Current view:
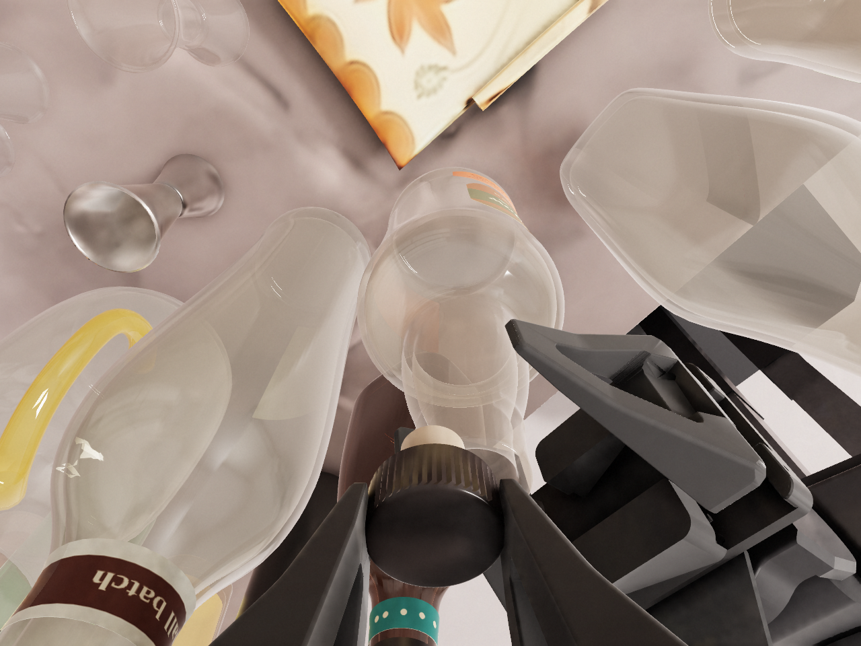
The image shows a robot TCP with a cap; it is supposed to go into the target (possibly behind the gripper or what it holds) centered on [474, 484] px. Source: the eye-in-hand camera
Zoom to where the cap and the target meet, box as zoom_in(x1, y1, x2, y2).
zoom_in(270, 310, 570, 610)
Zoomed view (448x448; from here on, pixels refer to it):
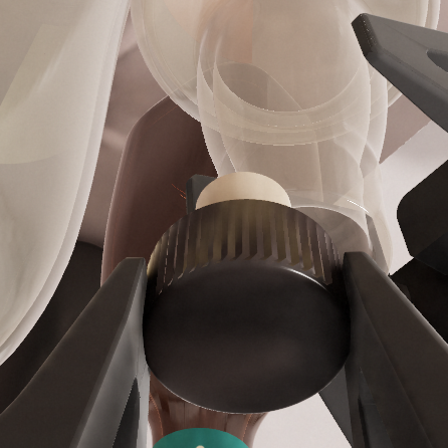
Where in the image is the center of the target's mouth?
(305, 260)
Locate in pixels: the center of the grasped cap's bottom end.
(243, 206)
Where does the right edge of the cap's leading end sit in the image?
(290, 204)
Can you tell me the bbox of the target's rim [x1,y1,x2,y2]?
[238, 208, 373, 308]
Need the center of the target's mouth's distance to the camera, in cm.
13.7 cm
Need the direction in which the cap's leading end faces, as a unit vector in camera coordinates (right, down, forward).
[-0.01, -0.43, 0.90]
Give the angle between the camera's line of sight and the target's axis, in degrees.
45
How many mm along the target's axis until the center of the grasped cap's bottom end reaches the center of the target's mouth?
1 mm
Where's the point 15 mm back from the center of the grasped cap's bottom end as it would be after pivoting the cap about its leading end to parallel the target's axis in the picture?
(242, 277)
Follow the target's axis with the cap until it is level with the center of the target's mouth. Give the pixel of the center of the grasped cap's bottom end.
(243, 202)
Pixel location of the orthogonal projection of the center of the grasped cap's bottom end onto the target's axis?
(305, 264)
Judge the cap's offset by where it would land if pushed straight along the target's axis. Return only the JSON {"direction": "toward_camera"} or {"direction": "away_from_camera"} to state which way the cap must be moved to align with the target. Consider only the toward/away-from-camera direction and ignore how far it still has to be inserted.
{"direction": "away_from_camera"}
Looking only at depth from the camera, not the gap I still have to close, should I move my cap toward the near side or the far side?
Toward the far side.
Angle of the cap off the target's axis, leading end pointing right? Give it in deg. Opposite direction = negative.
-2
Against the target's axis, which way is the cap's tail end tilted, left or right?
right
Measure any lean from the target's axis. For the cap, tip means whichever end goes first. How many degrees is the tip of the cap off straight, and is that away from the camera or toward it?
2°, away from the camera
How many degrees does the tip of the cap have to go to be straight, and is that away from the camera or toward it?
2°, toward the camera
